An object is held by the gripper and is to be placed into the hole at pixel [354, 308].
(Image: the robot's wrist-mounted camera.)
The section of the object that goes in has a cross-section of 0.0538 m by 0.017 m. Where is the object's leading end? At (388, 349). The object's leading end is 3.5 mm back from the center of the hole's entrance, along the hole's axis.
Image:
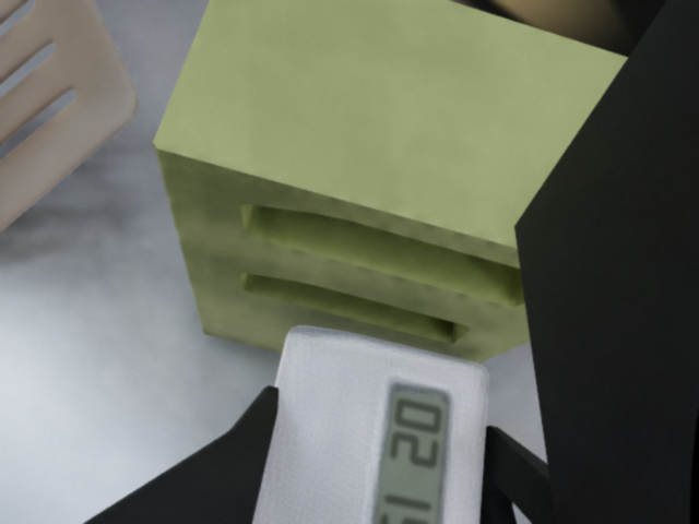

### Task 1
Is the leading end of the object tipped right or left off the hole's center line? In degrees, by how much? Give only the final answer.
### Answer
left, 2 degrees
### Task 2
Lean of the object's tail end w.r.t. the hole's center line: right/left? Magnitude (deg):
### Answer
right, 2 degrees
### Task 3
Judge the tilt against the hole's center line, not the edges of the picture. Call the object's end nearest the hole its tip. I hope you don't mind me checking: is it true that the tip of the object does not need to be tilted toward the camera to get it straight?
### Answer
No
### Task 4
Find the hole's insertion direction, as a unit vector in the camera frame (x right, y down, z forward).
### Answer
[0.21, -0.91, 0.37]
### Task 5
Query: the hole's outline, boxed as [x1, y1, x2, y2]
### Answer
[241, 273, 467, 342]
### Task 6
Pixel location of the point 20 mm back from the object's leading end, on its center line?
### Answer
(377, 426)
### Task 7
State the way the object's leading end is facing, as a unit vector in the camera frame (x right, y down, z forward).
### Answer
[0.17, -0.88, 0.43]
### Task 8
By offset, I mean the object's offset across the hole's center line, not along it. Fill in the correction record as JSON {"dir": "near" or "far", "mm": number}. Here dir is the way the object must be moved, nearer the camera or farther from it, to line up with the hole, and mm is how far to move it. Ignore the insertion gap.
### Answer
{"dir": "near", "mm": 18.3}
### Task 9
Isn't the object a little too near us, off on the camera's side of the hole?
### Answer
No
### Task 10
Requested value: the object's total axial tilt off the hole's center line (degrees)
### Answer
5 degrees
